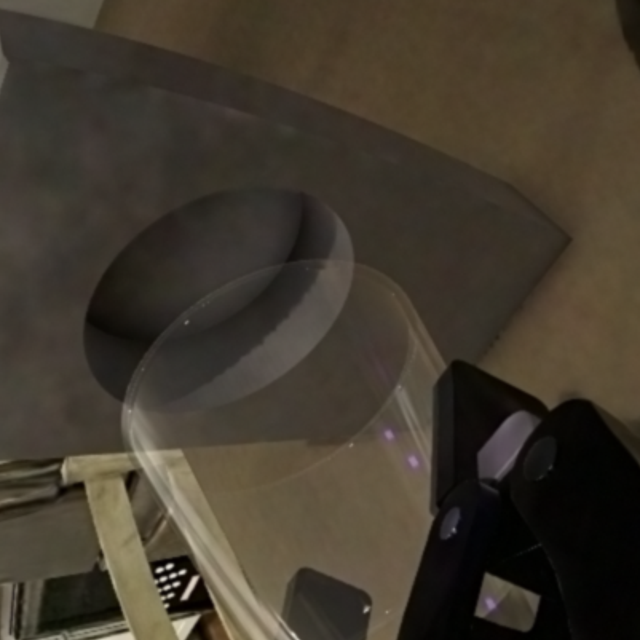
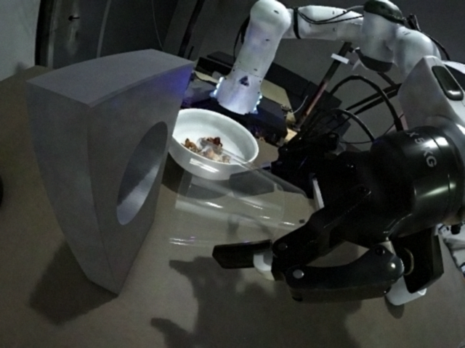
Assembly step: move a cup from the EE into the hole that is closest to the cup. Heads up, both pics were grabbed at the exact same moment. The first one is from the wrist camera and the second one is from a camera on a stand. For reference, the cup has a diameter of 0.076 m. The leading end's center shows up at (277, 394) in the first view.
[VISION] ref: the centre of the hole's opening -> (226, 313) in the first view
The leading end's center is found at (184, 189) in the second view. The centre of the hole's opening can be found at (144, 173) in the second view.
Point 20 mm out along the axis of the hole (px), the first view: (257, 364)
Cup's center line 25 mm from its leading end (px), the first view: (323, 473)
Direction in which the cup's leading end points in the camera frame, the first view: [-0.45, -0.70, 0.55]
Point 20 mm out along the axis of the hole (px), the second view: (169, 184)
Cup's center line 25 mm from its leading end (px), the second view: (218, 200)
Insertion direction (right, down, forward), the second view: [-0.92, -0.38, -0.13]
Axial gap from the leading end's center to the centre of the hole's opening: 30.9 mm
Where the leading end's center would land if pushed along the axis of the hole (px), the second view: (145, 173)
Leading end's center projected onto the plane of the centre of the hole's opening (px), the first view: (227, 311)

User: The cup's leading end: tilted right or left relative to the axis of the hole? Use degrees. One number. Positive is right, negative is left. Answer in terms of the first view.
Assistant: 1.1

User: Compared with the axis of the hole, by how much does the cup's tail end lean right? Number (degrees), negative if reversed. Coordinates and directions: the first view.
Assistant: -1.1

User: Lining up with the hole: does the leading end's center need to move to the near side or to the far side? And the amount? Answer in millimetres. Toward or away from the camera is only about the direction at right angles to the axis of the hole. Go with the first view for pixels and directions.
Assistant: 0.5 mm to the far side

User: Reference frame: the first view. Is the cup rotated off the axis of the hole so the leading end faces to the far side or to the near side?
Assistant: Far side

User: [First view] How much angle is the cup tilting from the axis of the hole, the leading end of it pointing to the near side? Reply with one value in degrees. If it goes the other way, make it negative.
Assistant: -5.0

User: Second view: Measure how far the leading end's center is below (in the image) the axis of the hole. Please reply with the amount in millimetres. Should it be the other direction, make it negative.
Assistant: -0.5
